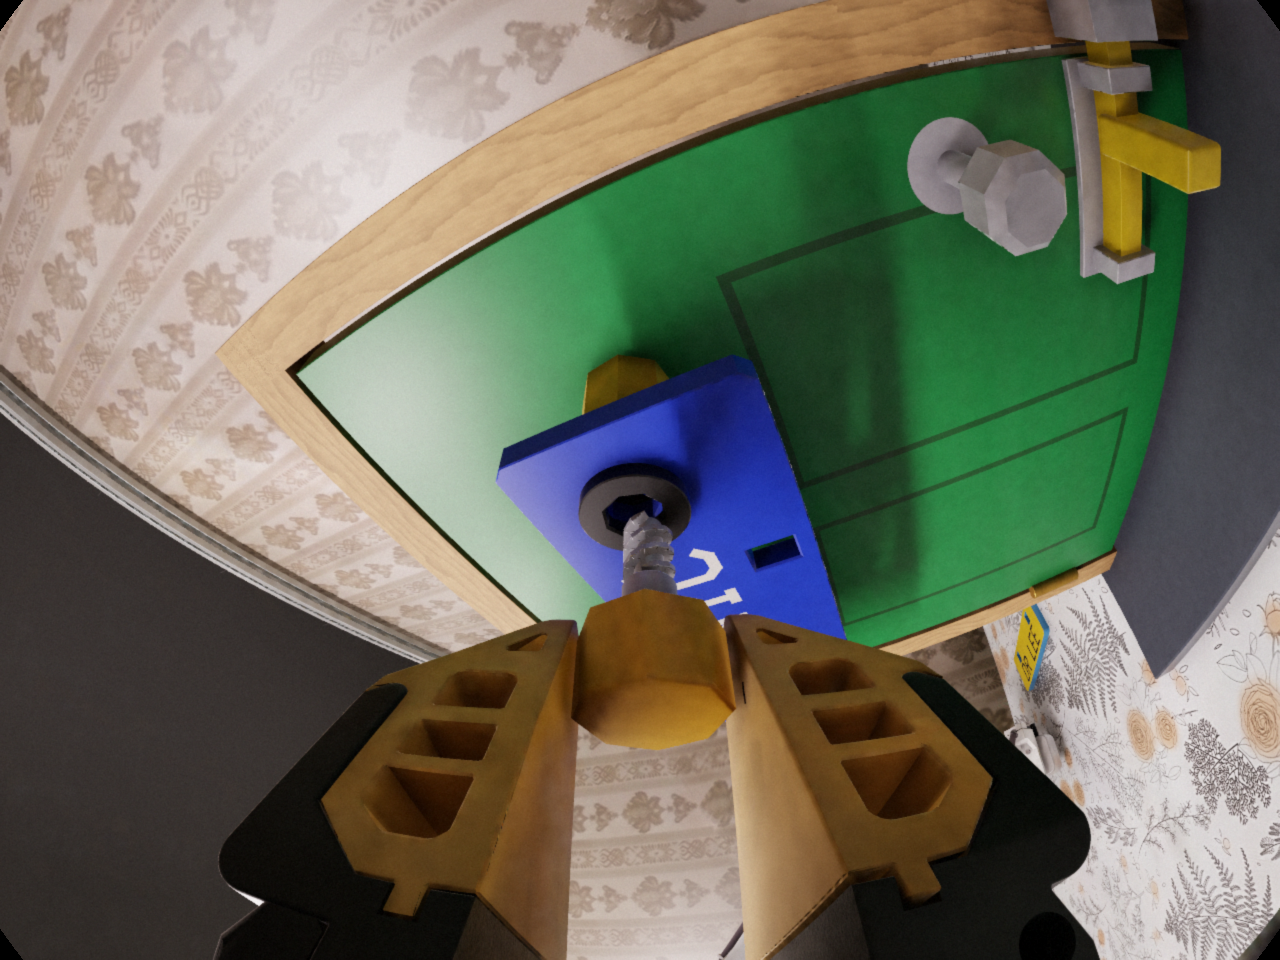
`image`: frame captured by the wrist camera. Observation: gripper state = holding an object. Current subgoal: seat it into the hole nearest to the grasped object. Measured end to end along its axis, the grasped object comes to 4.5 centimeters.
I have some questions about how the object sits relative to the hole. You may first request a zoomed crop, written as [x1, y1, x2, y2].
[510, 430, 740, 660]
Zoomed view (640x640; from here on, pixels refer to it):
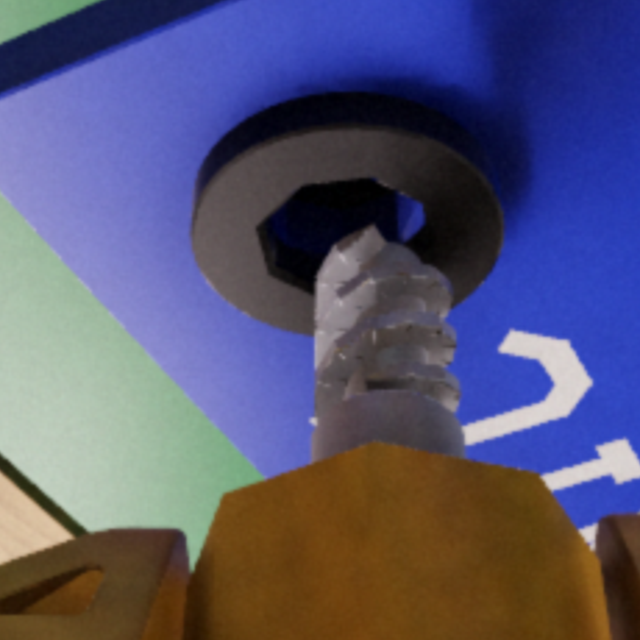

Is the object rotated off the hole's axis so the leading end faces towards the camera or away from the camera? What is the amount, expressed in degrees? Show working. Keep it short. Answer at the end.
Leading end at [382, 269]
30 mm back along its center line: [392, 592]
If it were straight, that would be at [400, 619]
The difference has a component of 24.8 px towards the camera
At about 7.55 px/mm, that's 24.8 / 7.55 = 3.3 mm
Its rear end leans asin(3.3 / 30) = 6° that way, so its leading end points away from the camera
So: Away, 6 deg

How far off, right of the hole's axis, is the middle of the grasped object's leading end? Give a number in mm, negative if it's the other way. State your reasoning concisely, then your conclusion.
Leading end at [382, 269], hole at [347, 241]
Gap along the axis ≈ 1.6 mm
Pushed straight in, it lands at [381, 253]
Its miss has a component of 34.2 px right
Scale that way ≈ 13.1 px/mm
Offset = 34.2 / 13.1 = 2.6 mm
So: 2.6

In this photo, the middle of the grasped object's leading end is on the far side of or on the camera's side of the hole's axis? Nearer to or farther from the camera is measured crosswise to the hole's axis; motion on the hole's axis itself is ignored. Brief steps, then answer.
Leading end at [382, 269], hole at [347, 241]
Gap along the axis ≈ 1.6 mm
Pushed straight in, it lands at [381, 253]
Its miss has a component of 13.4 px away from the camera
Scale that way ≈ 8.83 px/mm
Offset = 13.4 / 8.83 = 1.5 mm
So: Far side

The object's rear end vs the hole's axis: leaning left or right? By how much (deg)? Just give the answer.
Left, 1 deg

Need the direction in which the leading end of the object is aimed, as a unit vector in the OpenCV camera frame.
[-0.01, -0.60, 0.80]

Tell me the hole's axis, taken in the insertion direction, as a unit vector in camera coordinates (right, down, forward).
[-0.03, -0.69, 0.73]

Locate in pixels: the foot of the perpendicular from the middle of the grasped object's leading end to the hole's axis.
[347, 257]
